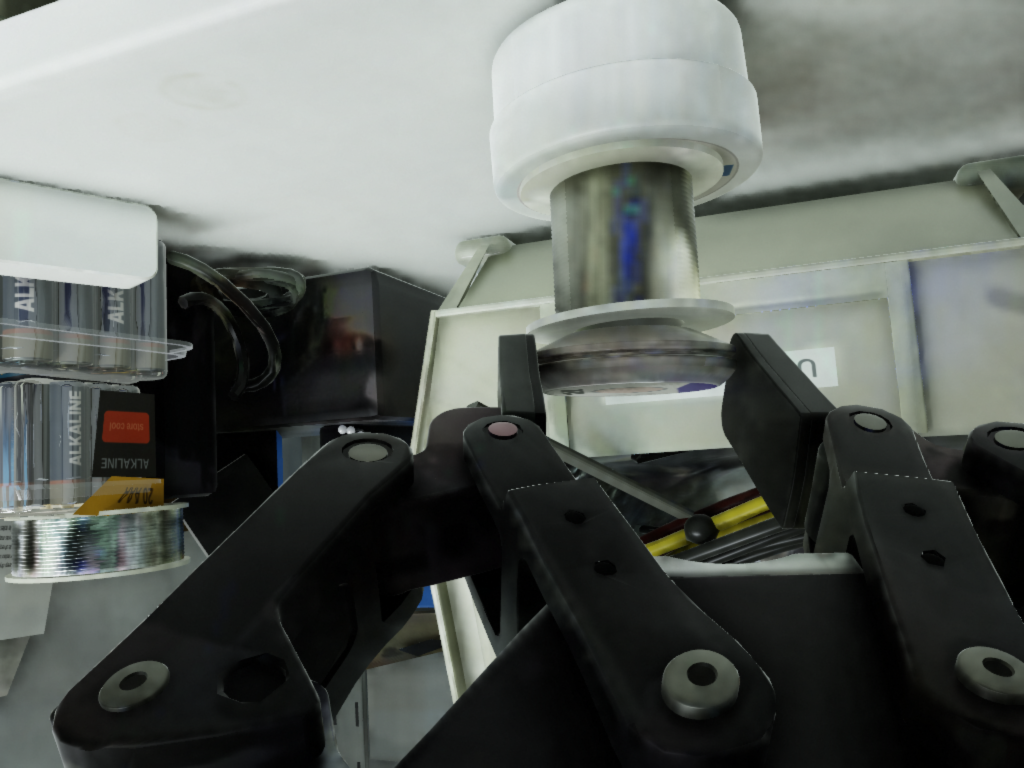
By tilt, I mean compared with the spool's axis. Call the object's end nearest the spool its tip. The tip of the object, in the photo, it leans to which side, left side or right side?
right
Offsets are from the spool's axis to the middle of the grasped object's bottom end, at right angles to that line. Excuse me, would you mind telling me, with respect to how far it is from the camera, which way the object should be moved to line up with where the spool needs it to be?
Farther from the camera
